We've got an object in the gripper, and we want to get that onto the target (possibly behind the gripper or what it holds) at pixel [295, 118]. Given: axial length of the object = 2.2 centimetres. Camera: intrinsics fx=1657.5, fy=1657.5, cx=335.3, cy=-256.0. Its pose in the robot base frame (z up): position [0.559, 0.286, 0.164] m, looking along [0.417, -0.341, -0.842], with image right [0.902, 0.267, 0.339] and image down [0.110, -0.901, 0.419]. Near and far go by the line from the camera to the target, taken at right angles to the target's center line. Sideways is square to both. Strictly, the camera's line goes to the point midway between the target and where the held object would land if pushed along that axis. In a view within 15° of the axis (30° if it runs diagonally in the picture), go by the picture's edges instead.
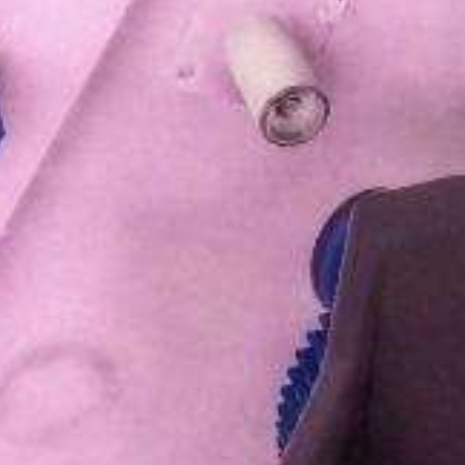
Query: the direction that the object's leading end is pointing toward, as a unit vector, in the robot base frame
[-0.19, -0.32, -0.93]
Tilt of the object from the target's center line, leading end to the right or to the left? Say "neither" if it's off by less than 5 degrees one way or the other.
left
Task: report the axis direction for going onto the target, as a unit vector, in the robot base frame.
[0.00, 0.00, -1.00]
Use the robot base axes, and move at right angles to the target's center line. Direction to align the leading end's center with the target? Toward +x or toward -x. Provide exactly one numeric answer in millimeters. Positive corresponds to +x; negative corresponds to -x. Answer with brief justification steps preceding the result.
Move to the right ≈ 0.1 mm, along [0.80, 0.61, 0.00]
Move away from the viewer ≈ -0.4 mm, along [0.61, -0.80, 0.00]
x: 0.1 × 0.8 + -0.4 × 0.61 = -0.2 mm
So: -0.2
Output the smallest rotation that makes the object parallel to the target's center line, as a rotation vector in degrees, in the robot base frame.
[19, -11, 0]
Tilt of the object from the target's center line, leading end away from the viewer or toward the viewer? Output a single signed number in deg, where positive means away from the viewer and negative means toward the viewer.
9
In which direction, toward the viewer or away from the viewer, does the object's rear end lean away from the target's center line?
toward
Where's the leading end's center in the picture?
[363, 251]
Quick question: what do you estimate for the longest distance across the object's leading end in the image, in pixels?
139
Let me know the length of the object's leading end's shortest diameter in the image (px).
100
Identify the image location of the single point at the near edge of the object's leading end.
[335, 204]
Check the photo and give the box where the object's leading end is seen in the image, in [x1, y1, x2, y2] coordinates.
[307, 185, 417, 317]
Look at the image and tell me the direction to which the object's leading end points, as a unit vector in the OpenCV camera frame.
[-0.57, -0.12, 0.81]
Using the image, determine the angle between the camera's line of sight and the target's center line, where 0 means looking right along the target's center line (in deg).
42
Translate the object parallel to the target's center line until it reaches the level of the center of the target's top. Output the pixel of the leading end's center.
[295, 121]
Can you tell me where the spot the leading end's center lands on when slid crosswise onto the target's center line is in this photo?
[363, 248]
